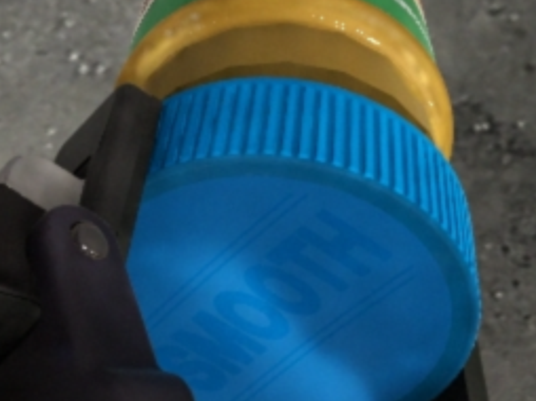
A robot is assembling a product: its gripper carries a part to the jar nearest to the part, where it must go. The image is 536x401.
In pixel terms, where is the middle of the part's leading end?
[276, 232]
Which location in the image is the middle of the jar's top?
[278, 209]
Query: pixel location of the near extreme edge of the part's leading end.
[277, 76]
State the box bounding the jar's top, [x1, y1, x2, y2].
[110, 62, 450, 333]
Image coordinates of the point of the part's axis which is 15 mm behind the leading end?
[270, 292]
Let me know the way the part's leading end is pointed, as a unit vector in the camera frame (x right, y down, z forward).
[0.08, -0.56, 0.82]
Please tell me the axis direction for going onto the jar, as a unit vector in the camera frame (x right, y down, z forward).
[0.02, -0.51, 0.86]
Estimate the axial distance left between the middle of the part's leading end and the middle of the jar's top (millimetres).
7
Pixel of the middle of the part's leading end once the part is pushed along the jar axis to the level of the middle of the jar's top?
[276, 208]
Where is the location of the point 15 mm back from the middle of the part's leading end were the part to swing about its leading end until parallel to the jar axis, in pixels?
[275, 288]
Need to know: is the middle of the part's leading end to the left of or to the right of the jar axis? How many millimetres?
0 mm
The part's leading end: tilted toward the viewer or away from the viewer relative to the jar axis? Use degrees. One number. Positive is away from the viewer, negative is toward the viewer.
-4
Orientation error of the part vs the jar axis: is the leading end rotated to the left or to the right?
right
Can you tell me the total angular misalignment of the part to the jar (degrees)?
5
